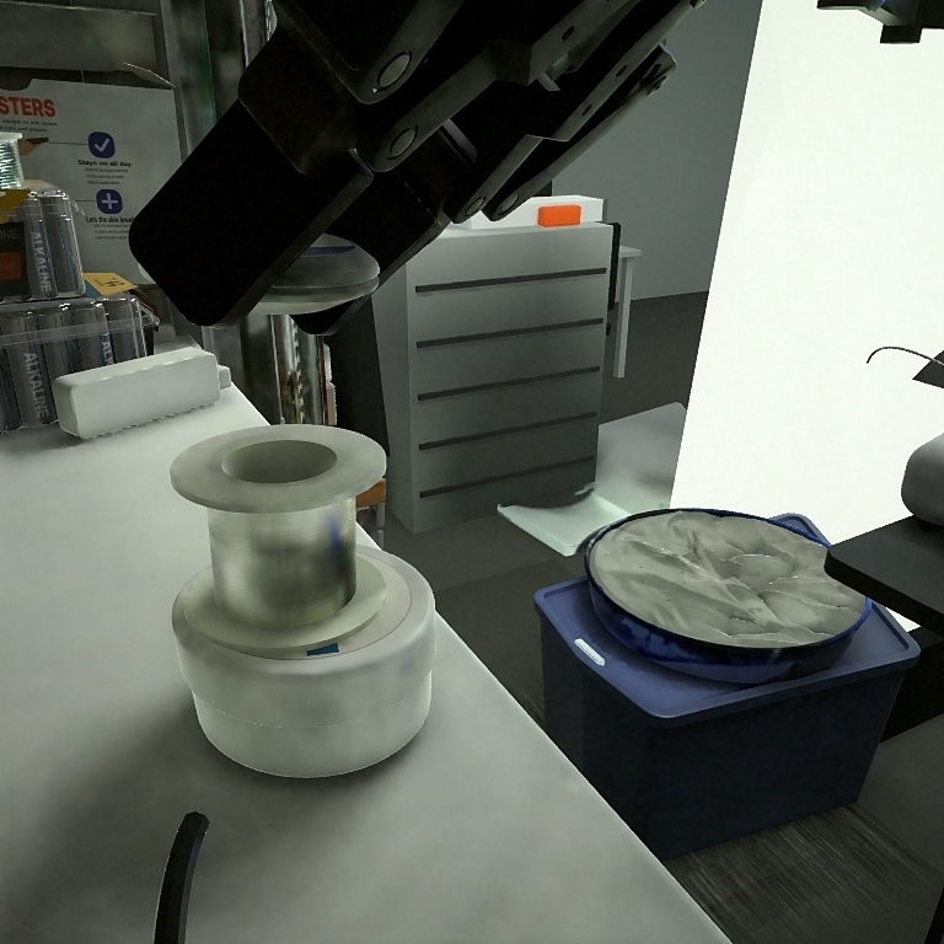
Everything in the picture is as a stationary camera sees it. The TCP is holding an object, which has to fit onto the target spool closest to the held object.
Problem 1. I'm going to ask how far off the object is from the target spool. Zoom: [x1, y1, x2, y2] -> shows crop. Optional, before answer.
[100, 210, 550, 660]
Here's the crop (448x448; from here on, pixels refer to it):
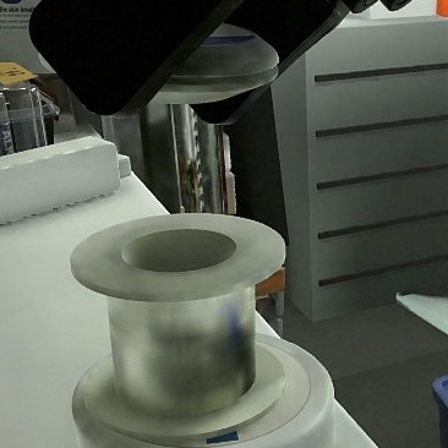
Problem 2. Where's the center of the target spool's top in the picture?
(179, 248)
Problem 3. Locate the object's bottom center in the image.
(162, 87)
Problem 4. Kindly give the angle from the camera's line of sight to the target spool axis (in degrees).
67.5
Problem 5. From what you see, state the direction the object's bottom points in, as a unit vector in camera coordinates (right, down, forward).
[-0.10, 0.92, 0.39]
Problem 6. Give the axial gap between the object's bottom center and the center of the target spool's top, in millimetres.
33.8
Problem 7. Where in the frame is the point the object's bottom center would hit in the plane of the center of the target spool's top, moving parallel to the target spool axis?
(178, 248)
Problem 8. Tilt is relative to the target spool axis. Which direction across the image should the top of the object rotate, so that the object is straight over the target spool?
Left
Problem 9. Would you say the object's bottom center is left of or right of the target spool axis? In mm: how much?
0.2 mm left
